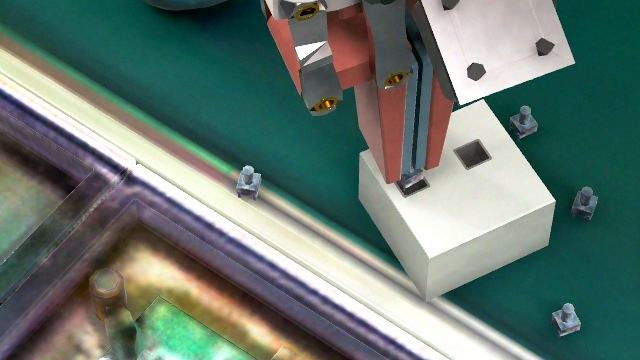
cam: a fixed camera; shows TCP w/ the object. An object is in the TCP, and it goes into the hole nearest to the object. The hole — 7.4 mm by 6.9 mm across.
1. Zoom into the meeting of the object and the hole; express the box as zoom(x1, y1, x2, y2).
zoom(380, 110, 480, 210)
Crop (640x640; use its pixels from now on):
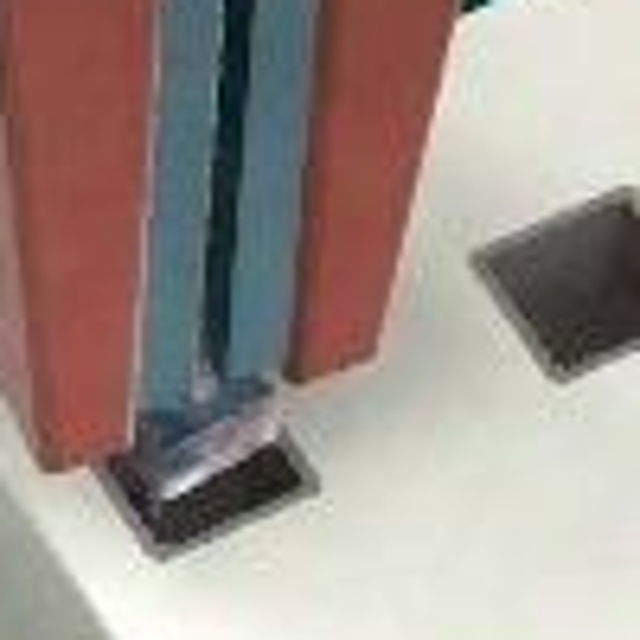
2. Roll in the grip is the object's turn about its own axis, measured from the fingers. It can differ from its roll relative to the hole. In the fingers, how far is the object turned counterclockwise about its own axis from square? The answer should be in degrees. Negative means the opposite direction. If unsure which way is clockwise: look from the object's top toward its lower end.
+11.0
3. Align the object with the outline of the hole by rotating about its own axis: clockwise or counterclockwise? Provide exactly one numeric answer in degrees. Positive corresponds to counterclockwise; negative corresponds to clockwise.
-5.2
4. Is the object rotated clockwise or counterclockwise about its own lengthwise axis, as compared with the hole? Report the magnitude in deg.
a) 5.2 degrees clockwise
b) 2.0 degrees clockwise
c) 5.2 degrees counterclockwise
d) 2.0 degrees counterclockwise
c
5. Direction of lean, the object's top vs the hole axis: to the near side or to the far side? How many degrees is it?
2.0 degrees to the far side
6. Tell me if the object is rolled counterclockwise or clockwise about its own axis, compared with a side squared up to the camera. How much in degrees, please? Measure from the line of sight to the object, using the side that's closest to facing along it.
34.0 degrees counterclockwise
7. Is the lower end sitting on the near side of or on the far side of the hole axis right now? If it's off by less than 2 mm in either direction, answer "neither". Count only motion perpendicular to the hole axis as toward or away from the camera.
neither
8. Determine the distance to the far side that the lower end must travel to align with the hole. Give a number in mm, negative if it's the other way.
+1.5
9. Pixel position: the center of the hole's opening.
[196, 460]
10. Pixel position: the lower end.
[182, 445]
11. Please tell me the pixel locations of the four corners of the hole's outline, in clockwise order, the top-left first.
[85, 435], [230, 371], [307, 485], [161, 550]
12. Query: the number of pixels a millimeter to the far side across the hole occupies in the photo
18.7
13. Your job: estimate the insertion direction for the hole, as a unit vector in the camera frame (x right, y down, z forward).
[0.00, 0.56, 0.83]
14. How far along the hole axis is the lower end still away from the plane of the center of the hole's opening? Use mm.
3.3 mm
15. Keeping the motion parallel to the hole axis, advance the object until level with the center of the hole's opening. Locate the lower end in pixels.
[180, 487]
